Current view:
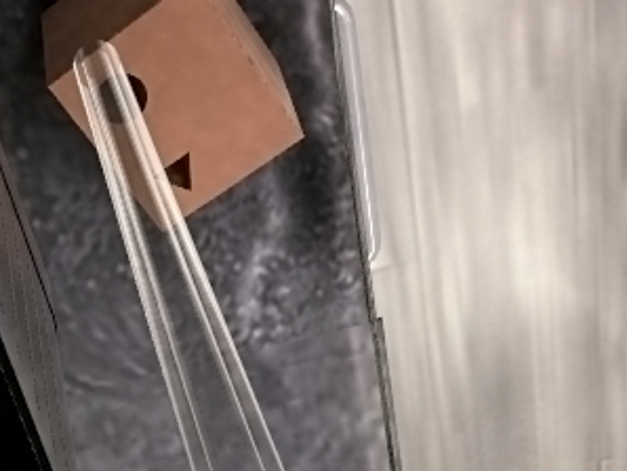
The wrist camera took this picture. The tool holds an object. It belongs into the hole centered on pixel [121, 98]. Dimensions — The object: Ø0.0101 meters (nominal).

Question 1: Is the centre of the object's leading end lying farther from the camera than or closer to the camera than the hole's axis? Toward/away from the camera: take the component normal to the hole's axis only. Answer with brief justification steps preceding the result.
Leading end at (96, 64), hole at (121, 98)
Gap along the axis ≈ 0.8 mm
Pushed straight in, it lands at (96, 63)
Its miss has a component of 40.3 px closer to the camera
Scale that way ≈ 4.42 px/mm
Offset = 40.3 / 4.42 = 9.1 mm
So: closer

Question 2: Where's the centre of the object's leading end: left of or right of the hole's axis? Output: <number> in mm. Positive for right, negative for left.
-4.1

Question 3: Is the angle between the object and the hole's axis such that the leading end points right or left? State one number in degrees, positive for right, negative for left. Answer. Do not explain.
-3

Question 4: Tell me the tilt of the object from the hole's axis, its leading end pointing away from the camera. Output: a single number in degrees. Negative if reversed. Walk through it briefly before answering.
If it were straight, the object would be seen about 23° from end-on
It's seen about 16° from end-on
Its rear end leans 23 - 16 = 7° closer to the camera, so its leading end points farther from the camera
So: 7
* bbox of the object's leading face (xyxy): [73, 40, 120, 88]
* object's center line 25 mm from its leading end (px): (108, 99)
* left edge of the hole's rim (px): (95, 104)
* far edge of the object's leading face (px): (100, 88)
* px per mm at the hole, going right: 4.6
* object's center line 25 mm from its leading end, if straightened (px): (103, 115)
